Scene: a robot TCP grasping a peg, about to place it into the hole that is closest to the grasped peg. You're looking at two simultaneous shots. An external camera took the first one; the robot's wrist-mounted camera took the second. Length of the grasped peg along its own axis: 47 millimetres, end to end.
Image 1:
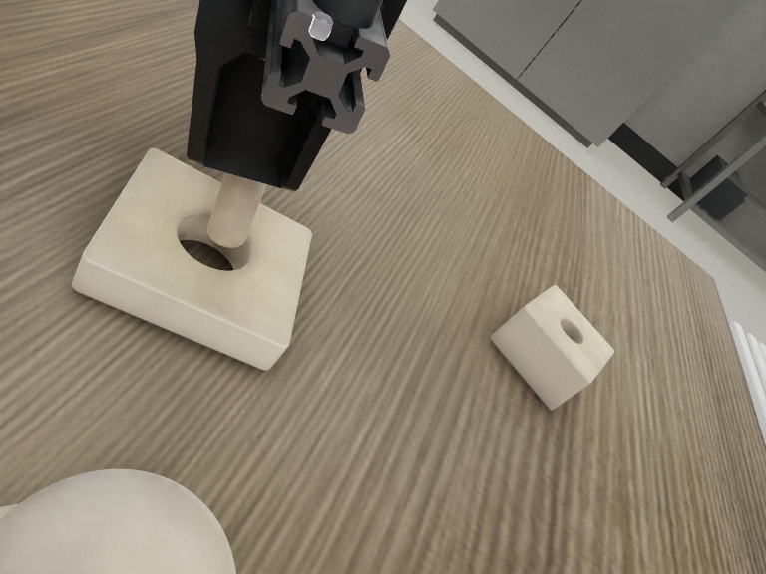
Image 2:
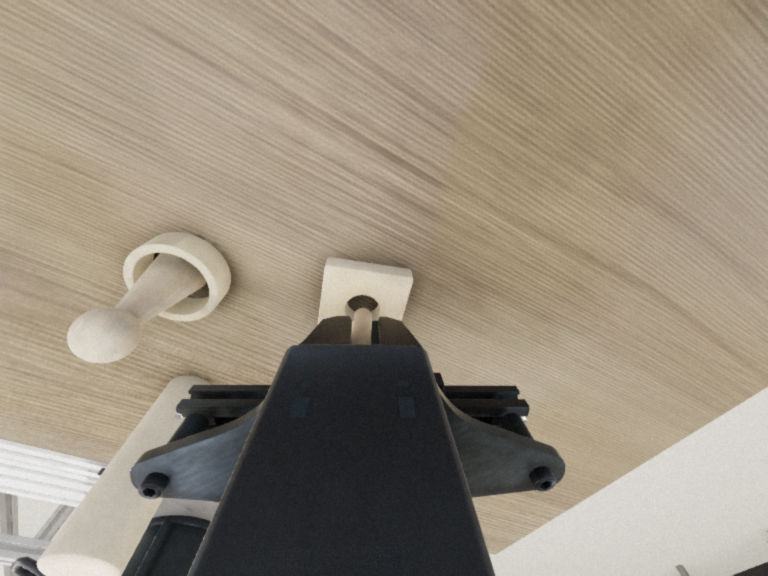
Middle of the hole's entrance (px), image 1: (216, 239)
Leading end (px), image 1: (226, 235)
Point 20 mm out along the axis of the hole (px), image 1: (251, 177)
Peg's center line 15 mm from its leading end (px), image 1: (243, 185)
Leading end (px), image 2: (362, 315)
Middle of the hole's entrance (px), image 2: (362, 310)
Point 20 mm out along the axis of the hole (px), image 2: (361, 335)
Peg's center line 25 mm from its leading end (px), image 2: (361, 341)
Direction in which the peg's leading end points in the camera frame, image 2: [-0.05, -0.38, 0.93]
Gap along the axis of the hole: 2.0 mm
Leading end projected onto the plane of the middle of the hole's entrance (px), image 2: (362, 312)
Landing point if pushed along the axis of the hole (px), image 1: (222, 241)
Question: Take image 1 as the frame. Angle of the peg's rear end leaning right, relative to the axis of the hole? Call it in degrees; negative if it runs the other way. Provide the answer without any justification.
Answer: -7.9
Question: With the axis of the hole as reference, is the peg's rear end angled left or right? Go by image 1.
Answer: Left
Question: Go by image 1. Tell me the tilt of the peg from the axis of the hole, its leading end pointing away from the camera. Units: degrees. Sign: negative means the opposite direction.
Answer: 1.3
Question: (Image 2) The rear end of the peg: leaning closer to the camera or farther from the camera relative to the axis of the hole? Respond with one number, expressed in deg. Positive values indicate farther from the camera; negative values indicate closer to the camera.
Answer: -8.0
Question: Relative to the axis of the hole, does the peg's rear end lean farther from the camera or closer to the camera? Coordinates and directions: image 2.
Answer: Closer
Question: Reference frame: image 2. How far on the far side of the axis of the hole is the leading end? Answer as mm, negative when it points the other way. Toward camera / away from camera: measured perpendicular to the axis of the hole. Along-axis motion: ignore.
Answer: 1.6
